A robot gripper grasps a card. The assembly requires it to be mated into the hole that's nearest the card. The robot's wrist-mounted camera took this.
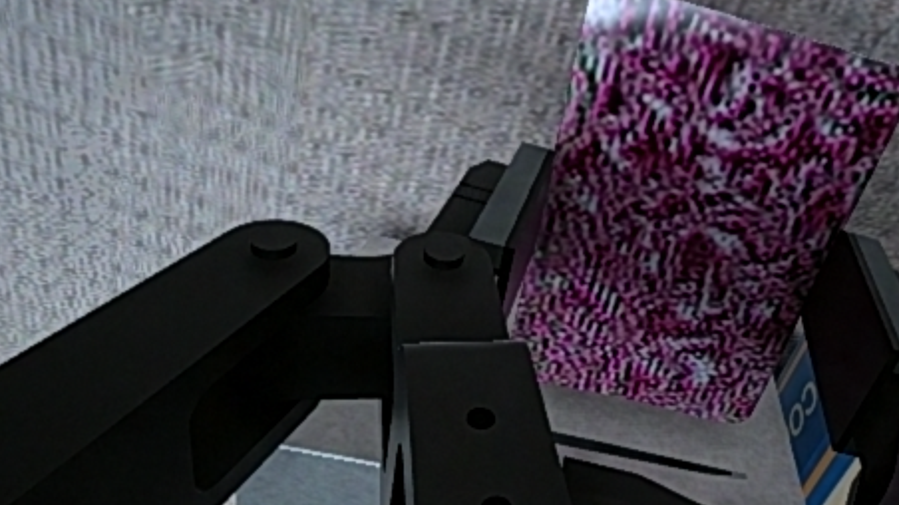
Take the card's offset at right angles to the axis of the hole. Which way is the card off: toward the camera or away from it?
Away from the camera, 8 mm.
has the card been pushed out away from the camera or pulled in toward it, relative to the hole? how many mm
pushed out away from the camera, 8 mm
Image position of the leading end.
(627, 400)
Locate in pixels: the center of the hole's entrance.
(607, 448)
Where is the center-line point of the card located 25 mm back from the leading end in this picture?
(657, 315)
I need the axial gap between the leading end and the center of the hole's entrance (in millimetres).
8
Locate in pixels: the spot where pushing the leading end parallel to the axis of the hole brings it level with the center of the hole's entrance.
(618, 424)
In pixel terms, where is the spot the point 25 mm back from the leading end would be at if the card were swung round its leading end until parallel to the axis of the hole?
(659, 315)
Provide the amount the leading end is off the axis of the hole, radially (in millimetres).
8
